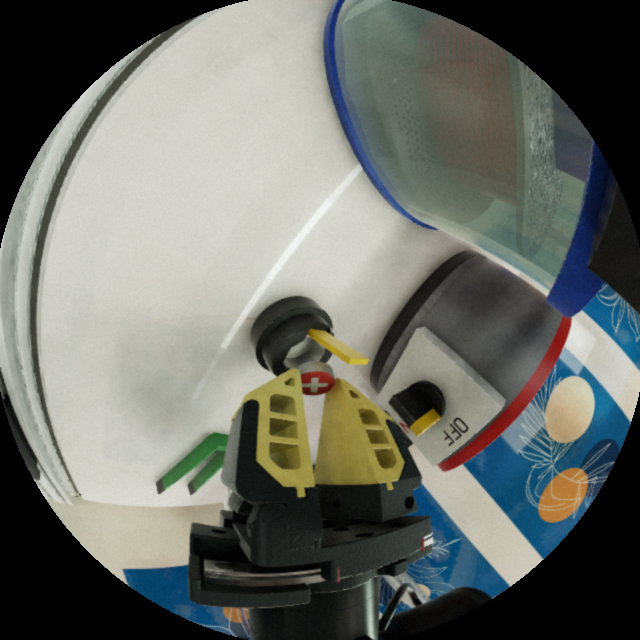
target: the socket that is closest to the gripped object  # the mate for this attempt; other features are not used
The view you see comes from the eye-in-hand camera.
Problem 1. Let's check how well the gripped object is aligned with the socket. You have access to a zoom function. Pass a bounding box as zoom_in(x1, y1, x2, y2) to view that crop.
zoom_in(260, 320, 360, 420)
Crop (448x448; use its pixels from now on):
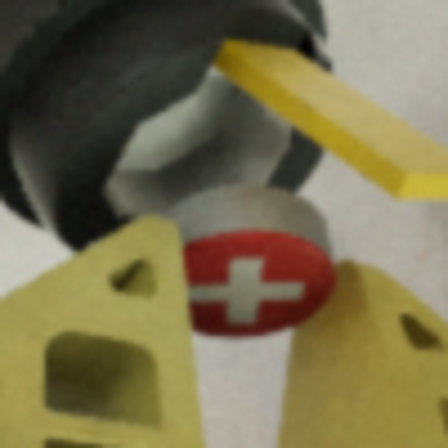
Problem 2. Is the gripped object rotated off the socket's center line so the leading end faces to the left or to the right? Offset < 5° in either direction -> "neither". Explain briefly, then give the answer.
Leading end at [239, 239]
10 mm back along its center line: [245, 306]
If it were straight, that would be at [279, 298]
The difference has a component of 32.9 px to the left
At about 8.49 px/mm, that's 32.9 / 8.49 = 3.9 mm
Its rear end leans asin(3.9 / 10) = 23° that way, so its leading end points to the right
=> right
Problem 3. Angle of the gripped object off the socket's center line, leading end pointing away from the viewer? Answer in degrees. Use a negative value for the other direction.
8
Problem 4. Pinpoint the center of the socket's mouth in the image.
[197, 175]
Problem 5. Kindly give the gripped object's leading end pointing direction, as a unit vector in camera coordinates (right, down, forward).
[-0.09, -0.64, 0.76]
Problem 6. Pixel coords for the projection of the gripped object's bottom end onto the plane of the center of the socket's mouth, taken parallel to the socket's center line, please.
[198, 177]
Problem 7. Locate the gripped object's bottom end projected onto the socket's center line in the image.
[238, 237]
